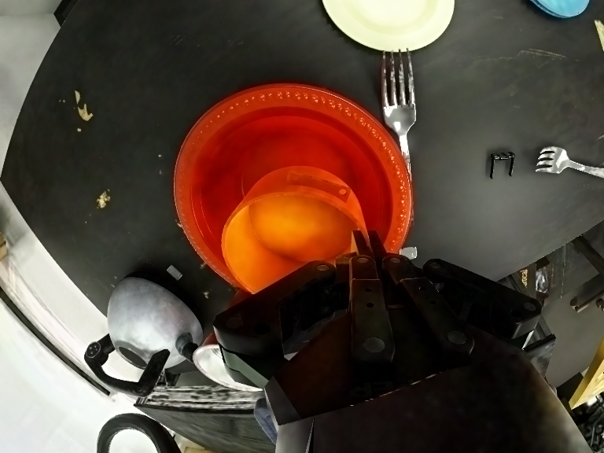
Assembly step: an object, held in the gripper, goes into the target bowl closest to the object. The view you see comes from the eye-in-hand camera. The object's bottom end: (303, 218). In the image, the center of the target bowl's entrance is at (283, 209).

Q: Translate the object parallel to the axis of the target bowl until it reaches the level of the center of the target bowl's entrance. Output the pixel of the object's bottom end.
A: (304, 214)

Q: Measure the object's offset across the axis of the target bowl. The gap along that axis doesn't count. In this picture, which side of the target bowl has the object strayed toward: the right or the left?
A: It has strayed toward the right.

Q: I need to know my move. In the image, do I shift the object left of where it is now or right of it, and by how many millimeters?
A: Left of it, 14.6 mm

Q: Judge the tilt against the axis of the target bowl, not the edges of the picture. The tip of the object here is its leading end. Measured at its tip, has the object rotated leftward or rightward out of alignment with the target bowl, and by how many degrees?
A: Leftward, 2°

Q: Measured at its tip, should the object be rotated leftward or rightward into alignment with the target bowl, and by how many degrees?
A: Rightward, 2°

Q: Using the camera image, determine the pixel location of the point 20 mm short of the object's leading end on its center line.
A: (299, 236)

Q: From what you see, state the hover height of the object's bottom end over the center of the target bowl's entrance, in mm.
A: 5.4

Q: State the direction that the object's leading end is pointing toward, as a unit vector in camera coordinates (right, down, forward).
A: [0.11, -0.57, 0.81]

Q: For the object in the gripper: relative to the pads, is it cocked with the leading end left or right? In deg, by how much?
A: 4° right

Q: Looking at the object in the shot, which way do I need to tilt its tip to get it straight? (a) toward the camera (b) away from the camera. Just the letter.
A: b

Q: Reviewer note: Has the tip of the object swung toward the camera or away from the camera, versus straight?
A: The tip has swung 4° toward the camera.
